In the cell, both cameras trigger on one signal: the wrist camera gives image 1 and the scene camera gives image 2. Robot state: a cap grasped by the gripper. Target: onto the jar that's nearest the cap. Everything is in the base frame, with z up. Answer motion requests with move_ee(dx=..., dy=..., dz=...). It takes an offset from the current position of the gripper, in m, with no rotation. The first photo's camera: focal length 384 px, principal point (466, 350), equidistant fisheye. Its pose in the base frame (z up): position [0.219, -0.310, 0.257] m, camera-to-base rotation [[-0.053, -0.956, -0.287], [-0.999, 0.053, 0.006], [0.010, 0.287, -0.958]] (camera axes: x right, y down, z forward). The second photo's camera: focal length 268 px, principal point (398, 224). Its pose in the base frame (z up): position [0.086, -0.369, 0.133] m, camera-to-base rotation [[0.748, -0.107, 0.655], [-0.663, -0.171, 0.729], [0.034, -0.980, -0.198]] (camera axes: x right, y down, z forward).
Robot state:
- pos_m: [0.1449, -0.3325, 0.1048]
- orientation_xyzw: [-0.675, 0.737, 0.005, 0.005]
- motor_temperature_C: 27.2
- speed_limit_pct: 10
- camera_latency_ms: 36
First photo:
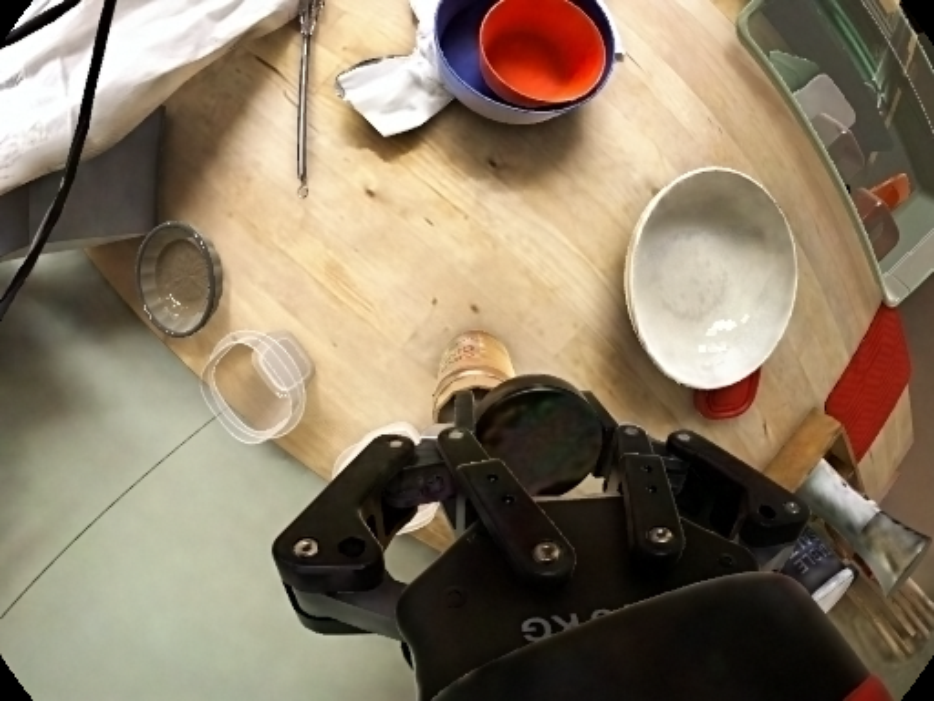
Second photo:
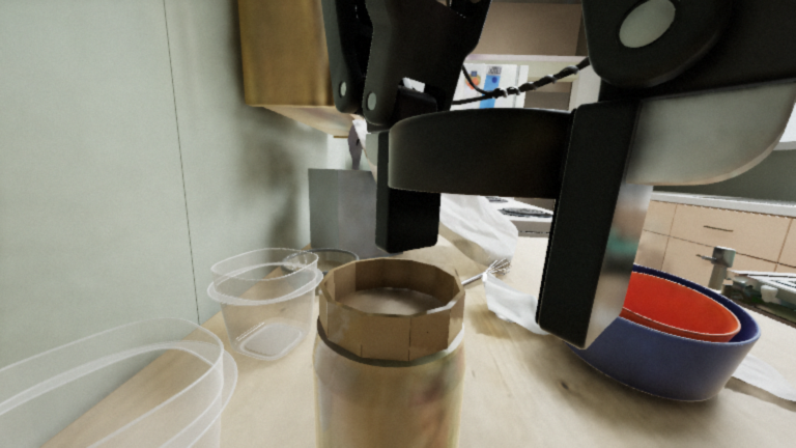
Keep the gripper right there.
move_ee(dx=0.0000, dy=0.0000, dz=0.0000)
